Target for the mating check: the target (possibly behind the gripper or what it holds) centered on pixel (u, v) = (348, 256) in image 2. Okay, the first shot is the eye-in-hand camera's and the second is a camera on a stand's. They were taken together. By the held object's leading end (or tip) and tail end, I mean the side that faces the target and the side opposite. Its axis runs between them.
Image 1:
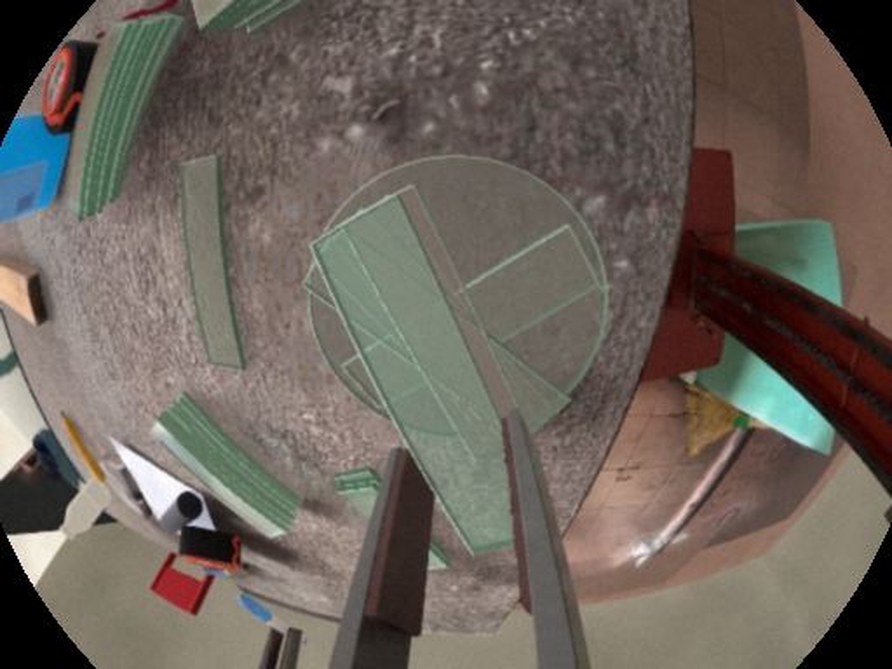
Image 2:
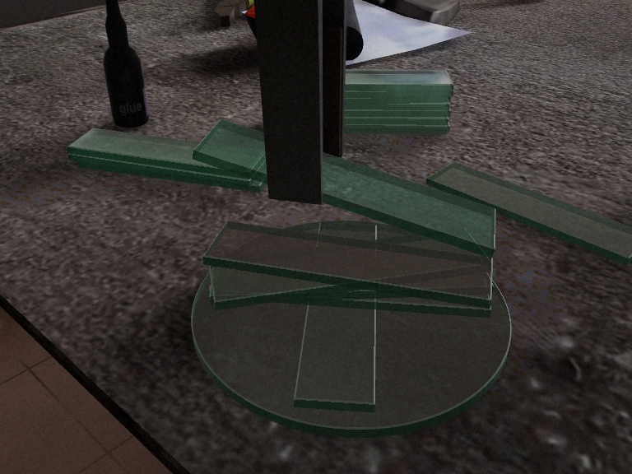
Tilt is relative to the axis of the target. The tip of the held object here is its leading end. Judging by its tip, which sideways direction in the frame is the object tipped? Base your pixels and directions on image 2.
Left
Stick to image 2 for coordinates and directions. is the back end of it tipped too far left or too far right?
right
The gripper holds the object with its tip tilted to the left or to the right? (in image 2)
The tip is tilted to the left.
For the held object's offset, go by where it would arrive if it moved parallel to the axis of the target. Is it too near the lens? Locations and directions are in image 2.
No
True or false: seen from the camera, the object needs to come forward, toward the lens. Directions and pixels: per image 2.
True
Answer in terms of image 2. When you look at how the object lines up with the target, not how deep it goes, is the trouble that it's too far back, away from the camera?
Yes
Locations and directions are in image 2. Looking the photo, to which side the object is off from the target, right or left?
Left
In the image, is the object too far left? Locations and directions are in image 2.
Yes
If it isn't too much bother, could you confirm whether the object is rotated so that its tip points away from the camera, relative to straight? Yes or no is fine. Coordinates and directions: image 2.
Yes
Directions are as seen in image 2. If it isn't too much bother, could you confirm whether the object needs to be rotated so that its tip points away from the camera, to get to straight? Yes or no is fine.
No
